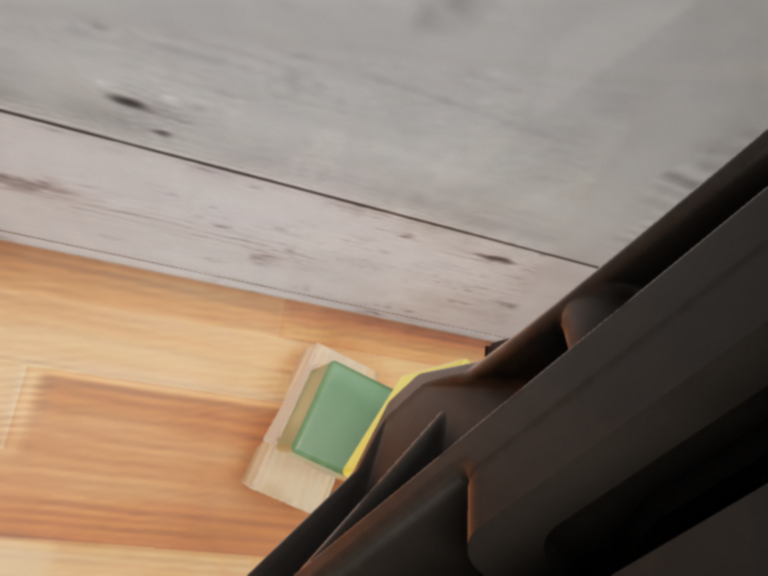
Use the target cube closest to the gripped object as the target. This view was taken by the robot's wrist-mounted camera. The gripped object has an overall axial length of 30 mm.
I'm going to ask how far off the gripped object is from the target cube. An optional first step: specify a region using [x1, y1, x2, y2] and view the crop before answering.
[180, 256, 500, 576]
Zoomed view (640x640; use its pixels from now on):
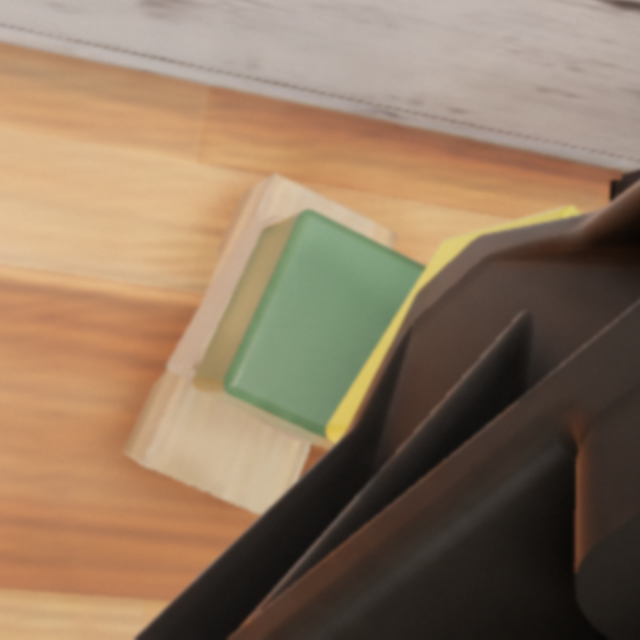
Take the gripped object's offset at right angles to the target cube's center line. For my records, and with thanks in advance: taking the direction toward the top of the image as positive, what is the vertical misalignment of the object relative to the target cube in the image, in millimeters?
-8 mm
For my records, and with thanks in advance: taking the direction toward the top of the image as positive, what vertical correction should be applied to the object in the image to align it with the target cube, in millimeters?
+8 mm
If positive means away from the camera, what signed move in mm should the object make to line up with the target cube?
-6 mm
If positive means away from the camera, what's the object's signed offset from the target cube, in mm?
+6 mm
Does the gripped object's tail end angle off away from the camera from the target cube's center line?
Yes
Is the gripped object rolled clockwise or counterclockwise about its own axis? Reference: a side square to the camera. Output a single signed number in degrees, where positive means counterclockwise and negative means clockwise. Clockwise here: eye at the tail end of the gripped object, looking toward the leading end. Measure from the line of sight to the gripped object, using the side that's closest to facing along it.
-35
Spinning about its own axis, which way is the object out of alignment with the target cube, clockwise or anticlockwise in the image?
It's out clockwise.
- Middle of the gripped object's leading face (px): (471,398)
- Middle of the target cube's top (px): (349,335)
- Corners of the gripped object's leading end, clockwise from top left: (445,234), (606,367), (499,572), (319,433)
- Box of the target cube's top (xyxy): [220, 203, 466, 470]
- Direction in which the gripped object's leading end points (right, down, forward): [-0.42, 0.25, 0.87]
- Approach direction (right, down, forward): [-0.33, 0.22, 0.92]
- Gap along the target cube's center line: 34 mm
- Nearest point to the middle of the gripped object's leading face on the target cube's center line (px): (428,332)
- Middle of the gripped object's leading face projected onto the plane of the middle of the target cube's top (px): (384,390)
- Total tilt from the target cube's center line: 6 degrees
